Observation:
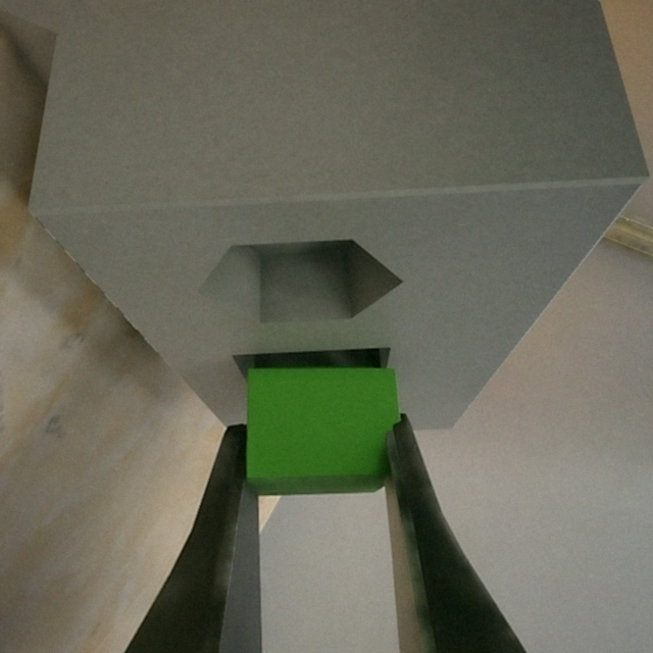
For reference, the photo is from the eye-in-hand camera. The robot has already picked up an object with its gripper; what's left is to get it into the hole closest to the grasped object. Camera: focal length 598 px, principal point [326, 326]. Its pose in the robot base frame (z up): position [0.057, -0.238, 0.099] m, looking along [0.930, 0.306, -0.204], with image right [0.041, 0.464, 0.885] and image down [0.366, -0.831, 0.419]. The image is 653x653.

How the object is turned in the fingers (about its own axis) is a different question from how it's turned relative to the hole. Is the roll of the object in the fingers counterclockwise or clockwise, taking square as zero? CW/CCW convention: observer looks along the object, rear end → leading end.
Clockwise
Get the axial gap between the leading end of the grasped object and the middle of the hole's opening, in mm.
2 mm
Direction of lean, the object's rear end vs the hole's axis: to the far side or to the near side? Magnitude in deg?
Near side, 1°
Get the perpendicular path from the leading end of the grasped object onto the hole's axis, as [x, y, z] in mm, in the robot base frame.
[-1.6, 0.1, 0.1]
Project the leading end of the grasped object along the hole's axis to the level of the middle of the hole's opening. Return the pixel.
[314, 376]
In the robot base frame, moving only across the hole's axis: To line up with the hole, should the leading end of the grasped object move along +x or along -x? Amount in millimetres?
-x, 2 mm
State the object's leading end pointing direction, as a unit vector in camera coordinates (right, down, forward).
[-0.04, -0.93, 0.38]
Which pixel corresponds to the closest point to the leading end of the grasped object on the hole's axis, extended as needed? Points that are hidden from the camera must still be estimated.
[315, 381]
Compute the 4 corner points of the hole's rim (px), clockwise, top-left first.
[231, 354], [391, 347], [382, 390], [254, 396]
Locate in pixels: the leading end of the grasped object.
[315, 383]
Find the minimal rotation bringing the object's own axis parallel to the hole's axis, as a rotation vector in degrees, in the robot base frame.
[0, 0, 0]
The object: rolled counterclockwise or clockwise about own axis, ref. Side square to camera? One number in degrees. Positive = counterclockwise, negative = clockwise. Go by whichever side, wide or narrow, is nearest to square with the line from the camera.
-6
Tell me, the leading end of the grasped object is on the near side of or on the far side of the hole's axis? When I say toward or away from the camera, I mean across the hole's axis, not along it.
Far side
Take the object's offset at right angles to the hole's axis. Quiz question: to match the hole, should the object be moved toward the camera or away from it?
Toward it
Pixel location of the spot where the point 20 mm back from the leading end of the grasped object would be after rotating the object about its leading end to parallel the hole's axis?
[317, 469]
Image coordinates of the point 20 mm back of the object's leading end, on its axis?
[318, 468]
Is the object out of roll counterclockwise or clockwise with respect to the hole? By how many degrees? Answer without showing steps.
Clockwise, 9°
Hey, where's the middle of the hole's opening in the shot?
[314, 374]
